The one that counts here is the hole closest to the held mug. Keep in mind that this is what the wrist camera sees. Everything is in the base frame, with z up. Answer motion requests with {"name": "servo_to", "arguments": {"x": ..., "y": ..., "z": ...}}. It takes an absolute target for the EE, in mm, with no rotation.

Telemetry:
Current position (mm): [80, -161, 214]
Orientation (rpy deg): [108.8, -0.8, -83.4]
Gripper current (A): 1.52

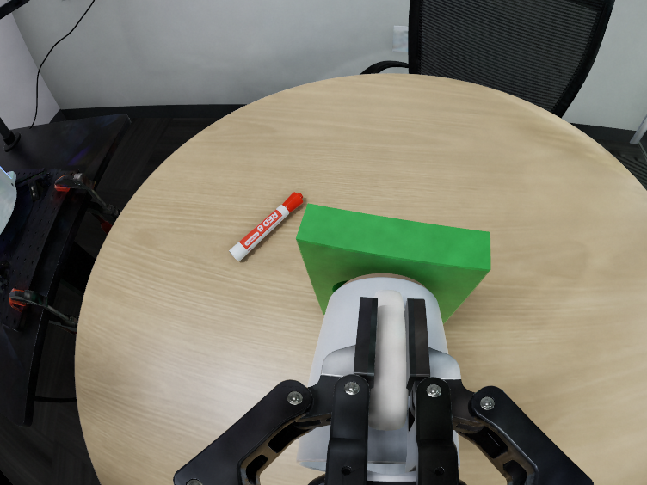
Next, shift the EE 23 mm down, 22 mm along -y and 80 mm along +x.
{"name": "servo_to", "arguments": {"x": 160, "y": -183, "z": 191}}
